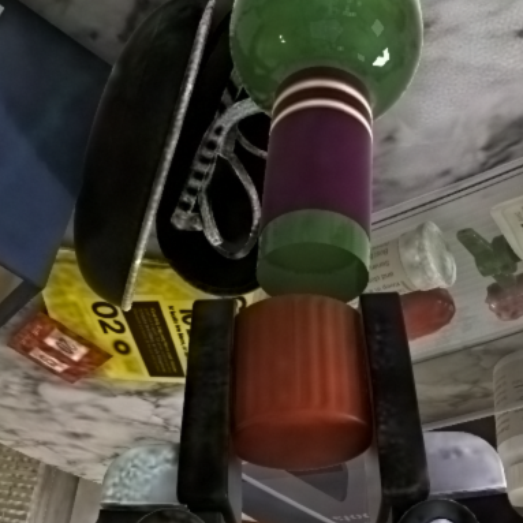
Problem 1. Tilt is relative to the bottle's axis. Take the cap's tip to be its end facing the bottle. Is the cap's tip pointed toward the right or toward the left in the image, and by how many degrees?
Toward the left, 5°

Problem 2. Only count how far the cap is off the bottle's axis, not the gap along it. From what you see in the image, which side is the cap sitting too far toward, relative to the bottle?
The left

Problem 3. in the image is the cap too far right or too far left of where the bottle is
too far left

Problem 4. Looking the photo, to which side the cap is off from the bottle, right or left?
Left

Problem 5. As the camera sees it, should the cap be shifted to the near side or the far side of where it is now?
the near side
